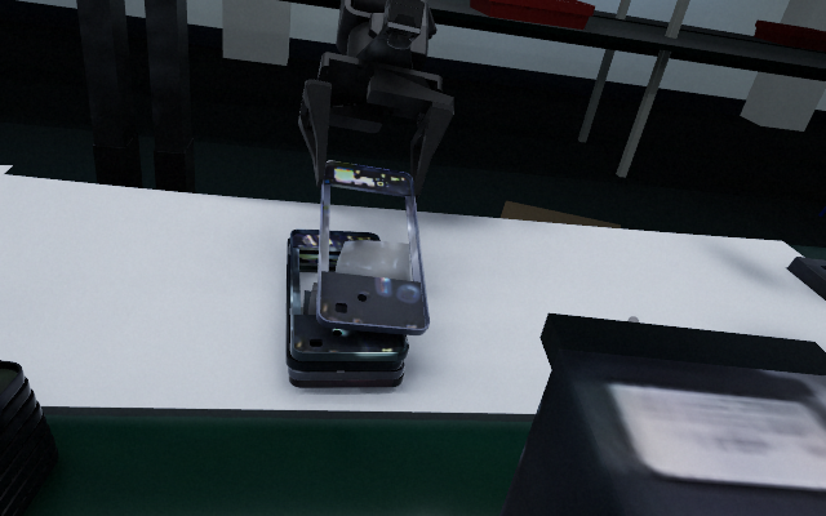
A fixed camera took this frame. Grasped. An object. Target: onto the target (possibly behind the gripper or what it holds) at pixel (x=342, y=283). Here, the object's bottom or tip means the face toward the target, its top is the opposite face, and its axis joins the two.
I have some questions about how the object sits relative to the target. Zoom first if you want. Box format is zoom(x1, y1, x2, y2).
zoom(190, 140, 530, 480)
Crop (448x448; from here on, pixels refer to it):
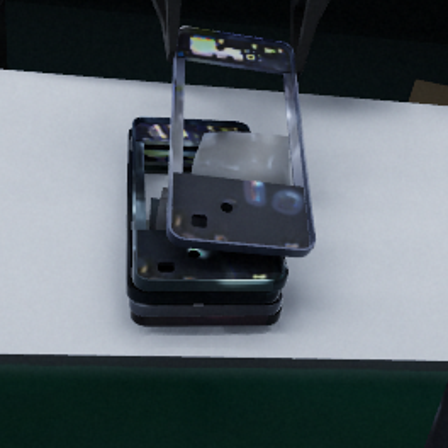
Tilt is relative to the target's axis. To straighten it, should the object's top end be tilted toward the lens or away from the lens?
Away from the lens, 17 degrees.
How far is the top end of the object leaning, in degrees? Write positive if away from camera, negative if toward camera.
-17°
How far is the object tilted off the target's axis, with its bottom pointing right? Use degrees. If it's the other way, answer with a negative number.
-6
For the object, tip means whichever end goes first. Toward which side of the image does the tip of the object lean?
Left
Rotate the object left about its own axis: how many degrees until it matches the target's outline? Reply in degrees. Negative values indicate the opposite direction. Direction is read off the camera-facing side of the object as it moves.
-2
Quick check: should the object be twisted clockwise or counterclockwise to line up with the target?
counterclockwise
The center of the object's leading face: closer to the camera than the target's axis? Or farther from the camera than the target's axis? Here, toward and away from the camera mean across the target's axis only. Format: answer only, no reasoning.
farther
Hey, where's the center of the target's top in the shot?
(200, 188)
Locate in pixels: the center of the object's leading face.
(236, 134)
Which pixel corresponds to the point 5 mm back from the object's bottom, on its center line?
(238, 128)
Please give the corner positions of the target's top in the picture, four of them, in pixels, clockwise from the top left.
(131, 116), (248, 122), (292, 282), (132, 282)
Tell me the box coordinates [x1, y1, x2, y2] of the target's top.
[131, 116, 292, 282]
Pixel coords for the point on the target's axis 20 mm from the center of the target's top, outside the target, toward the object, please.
(204, 158)
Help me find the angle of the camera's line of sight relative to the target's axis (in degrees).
57 deg
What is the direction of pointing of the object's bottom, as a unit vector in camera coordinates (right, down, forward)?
[-0.26, 0.66, 0.71]
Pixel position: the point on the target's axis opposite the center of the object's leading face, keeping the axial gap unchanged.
(205, 146)
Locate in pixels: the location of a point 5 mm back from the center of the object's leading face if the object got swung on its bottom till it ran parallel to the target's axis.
(237, 127)
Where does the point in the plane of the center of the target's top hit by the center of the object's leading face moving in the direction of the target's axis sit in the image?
(231, 175)
